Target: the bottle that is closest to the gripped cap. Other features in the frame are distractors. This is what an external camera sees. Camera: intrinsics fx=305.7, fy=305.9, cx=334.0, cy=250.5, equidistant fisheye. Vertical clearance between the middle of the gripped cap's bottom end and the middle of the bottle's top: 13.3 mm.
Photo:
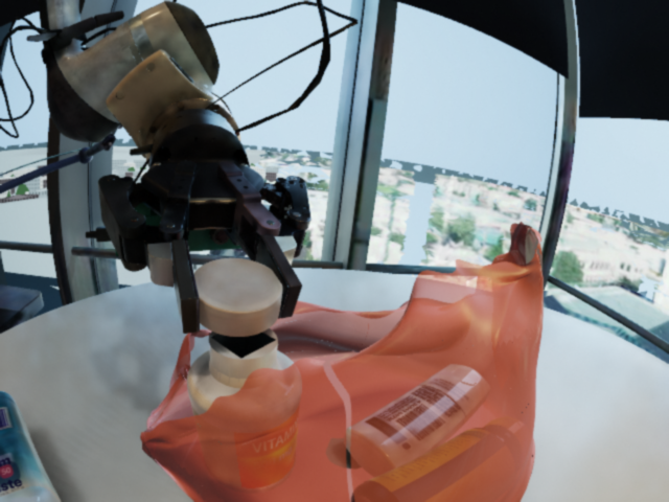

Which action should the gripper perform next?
Swing the gripped cap's top 2.5° to the left and 12.2° further from the camera, pivoting on its bottom. Move the gripped cap 3 mm to the right and 6 mm nearer to the camera. Then push it straight on.
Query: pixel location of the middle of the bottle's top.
[243, 338]
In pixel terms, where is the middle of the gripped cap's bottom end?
[235, 305]
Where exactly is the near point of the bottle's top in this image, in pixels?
[244, 359]
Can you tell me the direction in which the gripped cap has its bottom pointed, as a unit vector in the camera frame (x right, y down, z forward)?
[-0.22, 0.87, 0.44]
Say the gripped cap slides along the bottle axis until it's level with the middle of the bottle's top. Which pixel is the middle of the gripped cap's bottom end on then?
[236, 331]
